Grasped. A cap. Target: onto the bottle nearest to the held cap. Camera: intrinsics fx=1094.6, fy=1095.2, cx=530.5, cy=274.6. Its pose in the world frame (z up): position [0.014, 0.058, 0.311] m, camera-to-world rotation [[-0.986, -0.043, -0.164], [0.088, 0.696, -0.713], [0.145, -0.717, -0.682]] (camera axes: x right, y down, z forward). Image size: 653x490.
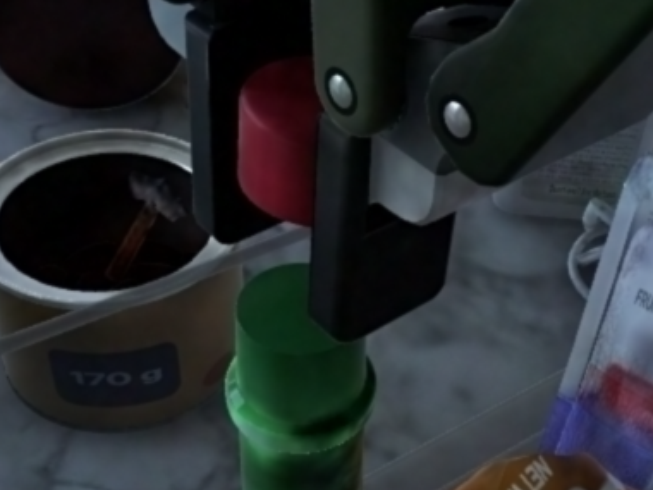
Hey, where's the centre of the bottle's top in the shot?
[301, 306]

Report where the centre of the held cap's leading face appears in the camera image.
[322, 179]

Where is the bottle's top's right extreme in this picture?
[367, 306]

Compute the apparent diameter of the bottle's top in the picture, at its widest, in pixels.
133 px

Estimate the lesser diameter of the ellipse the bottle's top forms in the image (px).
93 px

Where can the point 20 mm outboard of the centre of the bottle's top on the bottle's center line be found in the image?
[302, 214]

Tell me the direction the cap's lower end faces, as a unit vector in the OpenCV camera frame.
[-0.19, 0.75, 0.63]

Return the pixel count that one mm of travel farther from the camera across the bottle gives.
4.4

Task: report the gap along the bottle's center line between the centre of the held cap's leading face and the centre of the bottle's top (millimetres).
27.4 mm

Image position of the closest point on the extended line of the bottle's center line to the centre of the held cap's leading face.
[302, 176]

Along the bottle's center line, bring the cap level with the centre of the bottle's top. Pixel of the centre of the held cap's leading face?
[320, 309]

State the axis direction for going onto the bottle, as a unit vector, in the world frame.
[0.00, 0.00, -1.00]

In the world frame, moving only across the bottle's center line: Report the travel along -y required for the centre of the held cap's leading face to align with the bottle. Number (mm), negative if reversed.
0.4

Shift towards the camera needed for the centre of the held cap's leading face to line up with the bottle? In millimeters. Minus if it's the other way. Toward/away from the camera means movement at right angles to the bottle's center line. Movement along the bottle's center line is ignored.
-0.6

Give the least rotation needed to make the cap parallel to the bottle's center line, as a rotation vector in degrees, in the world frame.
[-3, 3, 0]

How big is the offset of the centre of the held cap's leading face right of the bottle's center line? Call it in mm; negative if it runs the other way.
3.0

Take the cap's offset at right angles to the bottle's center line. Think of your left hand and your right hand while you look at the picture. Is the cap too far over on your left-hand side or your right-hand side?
It's too far over on the right-hand side.

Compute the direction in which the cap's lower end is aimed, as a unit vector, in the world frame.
[0.05, 0.06, -1.00]

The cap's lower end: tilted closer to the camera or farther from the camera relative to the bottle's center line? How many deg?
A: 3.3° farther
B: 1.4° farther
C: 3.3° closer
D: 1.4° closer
C

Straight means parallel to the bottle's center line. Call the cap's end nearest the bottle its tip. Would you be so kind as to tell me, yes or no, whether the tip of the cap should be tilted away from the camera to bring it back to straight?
Yes

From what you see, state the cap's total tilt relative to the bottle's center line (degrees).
4.5°
